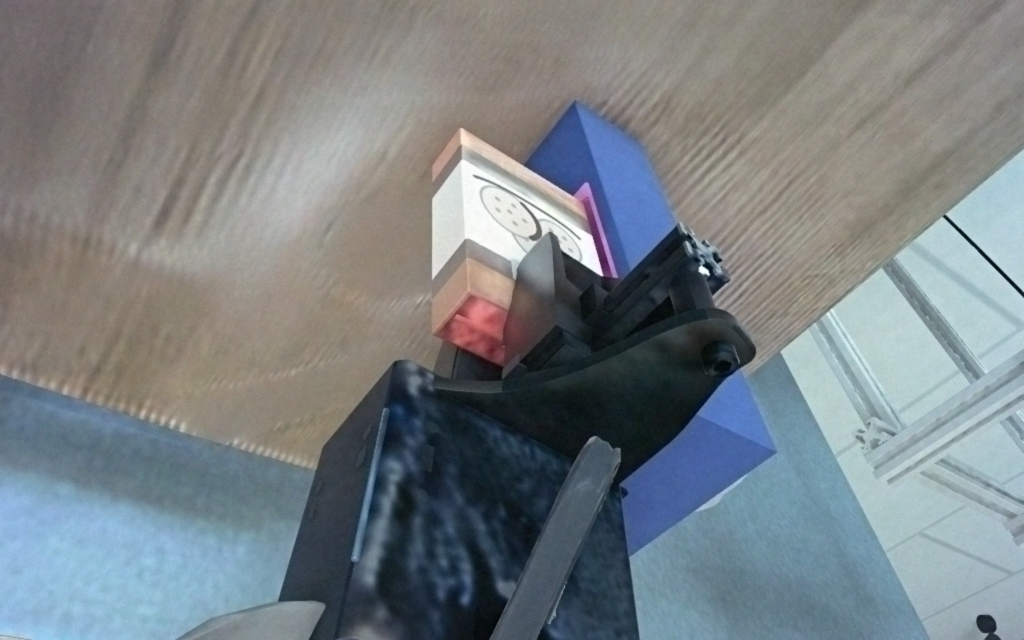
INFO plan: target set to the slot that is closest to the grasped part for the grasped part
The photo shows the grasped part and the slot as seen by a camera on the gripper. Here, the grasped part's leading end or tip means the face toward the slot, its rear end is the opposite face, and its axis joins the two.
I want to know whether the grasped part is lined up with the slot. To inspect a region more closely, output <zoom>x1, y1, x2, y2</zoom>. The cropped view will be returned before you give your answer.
<zoom>400, 200, 760, 560</zoom>
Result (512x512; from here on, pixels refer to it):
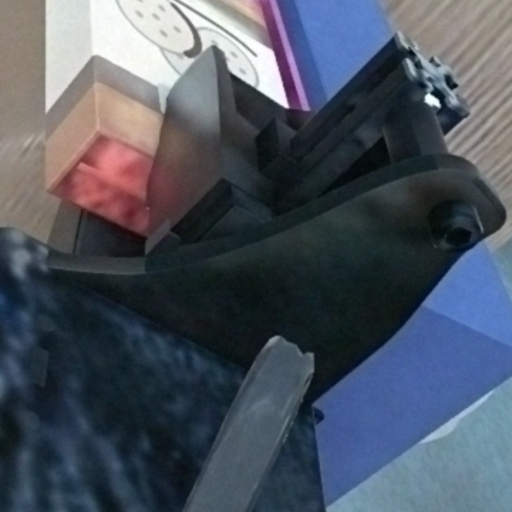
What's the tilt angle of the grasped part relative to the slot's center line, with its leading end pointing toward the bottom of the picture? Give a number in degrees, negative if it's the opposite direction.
+1
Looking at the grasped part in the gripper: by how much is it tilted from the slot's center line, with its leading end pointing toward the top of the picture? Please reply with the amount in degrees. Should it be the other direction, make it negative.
-1
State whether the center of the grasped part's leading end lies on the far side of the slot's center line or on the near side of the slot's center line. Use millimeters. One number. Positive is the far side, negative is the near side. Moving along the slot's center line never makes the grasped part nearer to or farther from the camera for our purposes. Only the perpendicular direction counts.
-2.3
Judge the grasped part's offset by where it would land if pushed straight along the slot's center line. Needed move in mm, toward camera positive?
-2.3 mm
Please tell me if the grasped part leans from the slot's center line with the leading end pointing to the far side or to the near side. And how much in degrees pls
0 deg
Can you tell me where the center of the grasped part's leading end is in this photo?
(264, 131)
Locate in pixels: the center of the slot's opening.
(268, 133)
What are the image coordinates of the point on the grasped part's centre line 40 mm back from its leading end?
(98, 40)
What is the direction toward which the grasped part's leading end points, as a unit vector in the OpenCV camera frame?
[0.80, 0.40, 0.44]
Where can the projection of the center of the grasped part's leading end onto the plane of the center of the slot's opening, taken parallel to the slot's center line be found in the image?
(273, 135)
